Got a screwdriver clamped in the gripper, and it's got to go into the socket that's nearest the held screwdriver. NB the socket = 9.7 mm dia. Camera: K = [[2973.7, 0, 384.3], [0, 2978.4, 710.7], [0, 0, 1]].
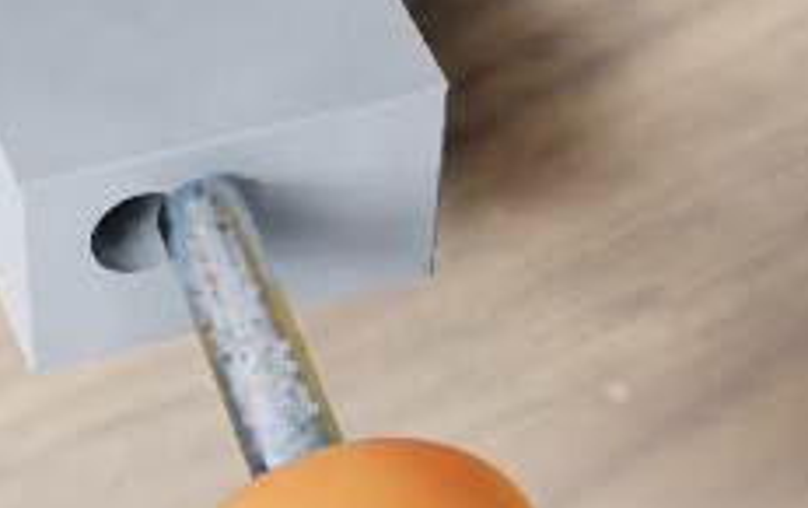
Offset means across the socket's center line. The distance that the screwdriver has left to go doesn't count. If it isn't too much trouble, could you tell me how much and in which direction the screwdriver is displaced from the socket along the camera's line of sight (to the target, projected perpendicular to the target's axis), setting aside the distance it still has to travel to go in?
0.7 mm toward the camera
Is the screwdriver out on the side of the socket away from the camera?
No
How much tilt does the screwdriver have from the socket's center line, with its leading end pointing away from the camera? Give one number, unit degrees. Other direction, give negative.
8
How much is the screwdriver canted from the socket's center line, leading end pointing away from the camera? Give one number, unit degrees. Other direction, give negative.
8
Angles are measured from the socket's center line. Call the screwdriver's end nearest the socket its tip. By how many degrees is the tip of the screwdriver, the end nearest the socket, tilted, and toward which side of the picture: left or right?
3° to the right
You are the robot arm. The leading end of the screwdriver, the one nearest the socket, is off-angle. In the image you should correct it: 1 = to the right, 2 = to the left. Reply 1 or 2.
2
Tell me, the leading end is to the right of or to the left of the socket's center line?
right
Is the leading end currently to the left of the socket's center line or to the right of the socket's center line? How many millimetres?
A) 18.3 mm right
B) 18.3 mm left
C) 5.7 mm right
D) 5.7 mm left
C
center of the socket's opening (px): (141, 233)
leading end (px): (201, 214)
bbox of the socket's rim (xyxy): [90, 192, 191, 273]
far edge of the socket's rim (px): (157, 266)
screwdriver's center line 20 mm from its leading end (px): (256, 353)
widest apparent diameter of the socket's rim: 106 px
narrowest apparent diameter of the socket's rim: 74 px
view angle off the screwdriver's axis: 39 deg
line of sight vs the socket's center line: 47 deg
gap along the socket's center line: 1.8 mm
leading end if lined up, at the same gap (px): (147, 246)
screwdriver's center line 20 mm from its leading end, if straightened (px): (276, 368)
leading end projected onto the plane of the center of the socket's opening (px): (194, 201)
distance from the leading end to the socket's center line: 5.7 mm
